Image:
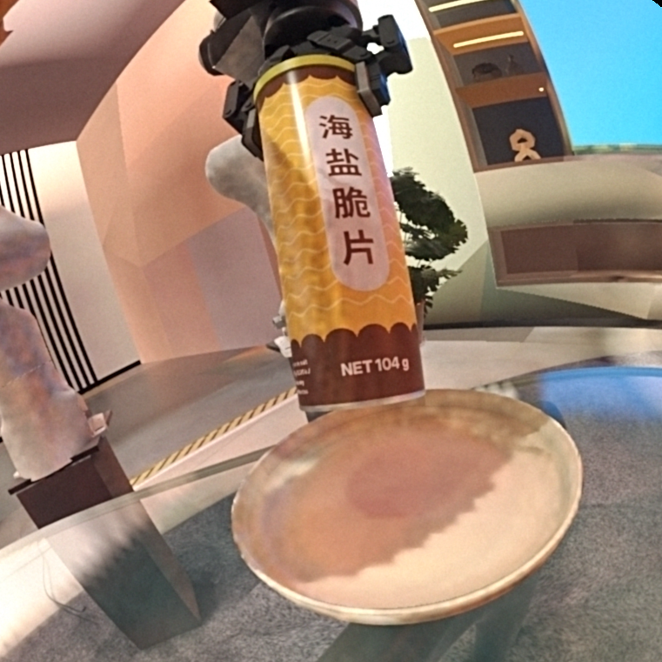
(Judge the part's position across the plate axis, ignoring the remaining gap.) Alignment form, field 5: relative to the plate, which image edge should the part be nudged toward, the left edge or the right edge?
Right edge
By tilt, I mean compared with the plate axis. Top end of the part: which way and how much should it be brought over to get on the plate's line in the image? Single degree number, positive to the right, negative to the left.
-5°
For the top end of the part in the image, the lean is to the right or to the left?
right
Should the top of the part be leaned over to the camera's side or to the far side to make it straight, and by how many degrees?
To the camera's side, 17 degrees.
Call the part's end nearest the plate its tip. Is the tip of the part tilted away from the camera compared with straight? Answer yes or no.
no
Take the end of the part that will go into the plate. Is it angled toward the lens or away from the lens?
Toward the lens
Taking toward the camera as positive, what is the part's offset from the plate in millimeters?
-8.2 mm
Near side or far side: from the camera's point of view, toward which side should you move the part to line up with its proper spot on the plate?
Near side
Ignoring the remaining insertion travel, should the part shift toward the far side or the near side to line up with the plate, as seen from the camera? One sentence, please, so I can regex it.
It should shift toward the near side.
